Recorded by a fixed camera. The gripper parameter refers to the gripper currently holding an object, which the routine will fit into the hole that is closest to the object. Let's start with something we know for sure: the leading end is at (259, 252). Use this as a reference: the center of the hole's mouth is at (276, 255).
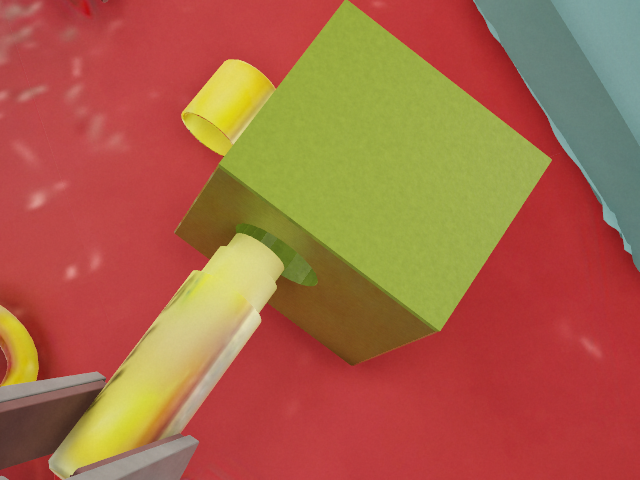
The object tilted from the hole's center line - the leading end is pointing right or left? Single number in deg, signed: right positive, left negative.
0.4
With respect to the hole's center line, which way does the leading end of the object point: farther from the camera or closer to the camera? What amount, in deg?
Farther, 0.3 degrees
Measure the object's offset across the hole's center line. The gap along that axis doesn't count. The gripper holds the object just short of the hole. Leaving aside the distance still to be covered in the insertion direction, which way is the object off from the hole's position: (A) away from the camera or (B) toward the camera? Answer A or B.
A
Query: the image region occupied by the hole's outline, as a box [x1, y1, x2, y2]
[235, 223, 317, 286]
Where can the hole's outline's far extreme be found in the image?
(267, 266)
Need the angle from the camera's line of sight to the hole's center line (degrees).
73.1 degrees
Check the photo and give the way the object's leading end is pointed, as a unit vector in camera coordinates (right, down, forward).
[0.56, -0.77, 0.33]
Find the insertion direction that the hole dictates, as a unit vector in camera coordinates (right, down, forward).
[0.55, -0.77, 0.32]
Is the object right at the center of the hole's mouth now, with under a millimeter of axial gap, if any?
Yes
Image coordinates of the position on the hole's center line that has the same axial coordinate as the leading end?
(275, 256)
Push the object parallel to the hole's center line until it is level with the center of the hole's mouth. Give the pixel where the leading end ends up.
(260, 251)
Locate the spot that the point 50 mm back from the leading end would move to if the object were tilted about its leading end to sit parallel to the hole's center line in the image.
(156, 393)
